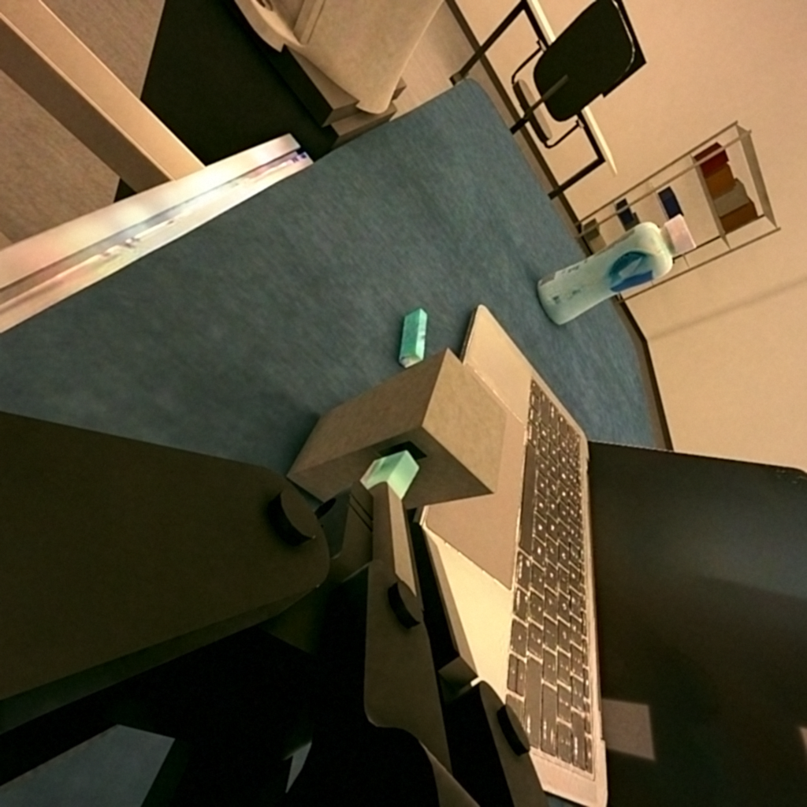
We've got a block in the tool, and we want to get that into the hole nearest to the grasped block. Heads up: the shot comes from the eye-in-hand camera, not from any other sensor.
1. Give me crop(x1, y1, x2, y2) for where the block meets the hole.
crop(350, 400, 450, 500)
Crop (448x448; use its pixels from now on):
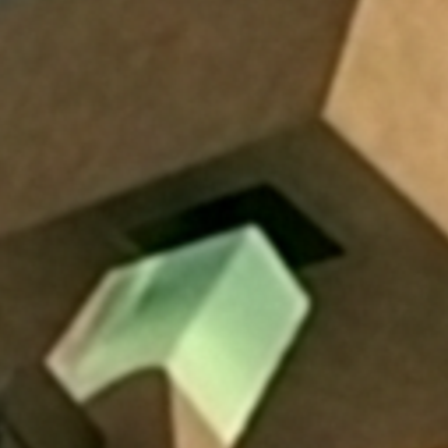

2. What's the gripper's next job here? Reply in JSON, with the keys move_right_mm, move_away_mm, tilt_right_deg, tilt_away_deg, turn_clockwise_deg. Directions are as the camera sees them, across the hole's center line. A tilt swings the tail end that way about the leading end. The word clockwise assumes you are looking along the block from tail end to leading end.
{"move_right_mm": 0.6, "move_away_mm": 1.9, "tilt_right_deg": 10, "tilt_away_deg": 12, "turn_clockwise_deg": -3}

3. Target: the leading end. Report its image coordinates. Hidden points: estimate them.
[208, 286]

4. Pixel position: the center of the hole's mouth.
[231, 243]

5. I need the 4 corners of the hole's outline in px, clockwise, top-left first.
[119, 232], [267, 180], [350, 253], [199, 299]

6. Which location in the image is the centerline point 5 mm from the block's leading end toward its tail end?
[179, 331]

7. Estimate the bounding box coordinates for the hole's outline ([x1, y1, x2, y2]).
[119, 180, 350, 299]

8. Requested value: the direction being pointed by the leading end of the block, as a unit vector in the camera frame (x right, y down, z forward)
[0.39, -0.50, 0.77]

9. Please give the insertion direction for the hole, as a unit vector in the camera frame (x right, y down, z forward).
[0.28, -0.71, 0.64]

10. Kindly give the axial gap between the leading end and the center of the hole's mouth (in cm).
0.5 cm

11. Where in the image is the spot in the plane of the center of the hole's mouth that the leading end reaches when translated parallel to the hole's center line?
[229, 226]

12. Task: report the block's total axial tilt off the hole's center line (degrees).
16 degrees
